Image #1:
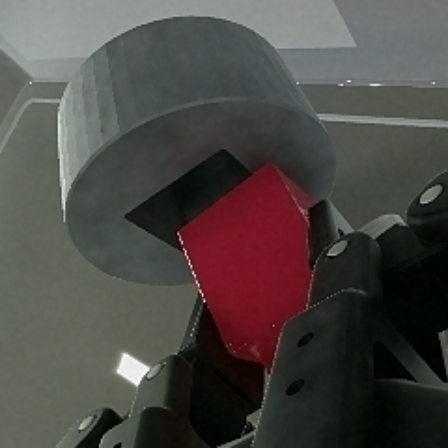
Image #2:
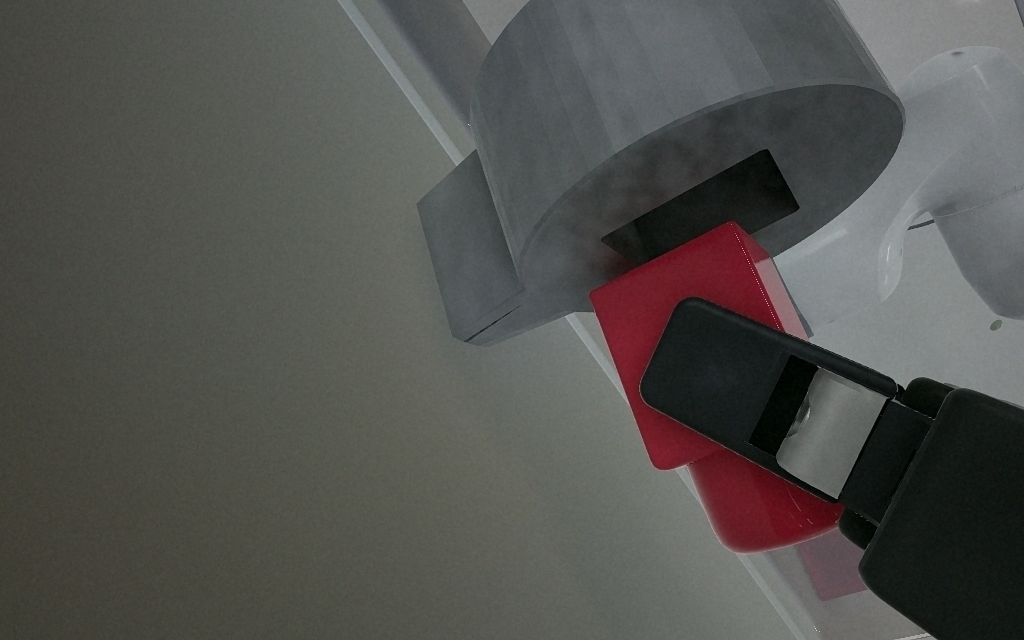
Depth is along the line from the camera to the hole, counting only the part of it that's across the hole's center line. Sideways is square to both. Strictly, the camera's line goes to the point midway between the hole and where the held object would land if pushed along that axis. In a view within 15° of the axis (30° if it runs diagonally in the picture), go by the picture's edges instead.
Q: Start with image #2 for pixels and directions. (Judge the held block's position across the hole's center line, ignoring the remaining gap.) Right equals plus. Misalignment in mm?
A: -8.1 mm
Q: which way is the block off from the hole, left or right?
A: left
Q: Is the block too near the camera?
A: No
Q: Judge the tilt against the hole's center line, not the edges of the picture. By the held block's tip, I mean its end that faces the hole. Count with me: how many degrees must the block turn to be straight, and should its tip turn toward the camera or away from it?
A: 4 degrees, away from the camera.
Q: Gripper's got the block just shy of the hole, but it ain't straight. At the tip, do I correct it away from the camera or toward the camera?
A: Away
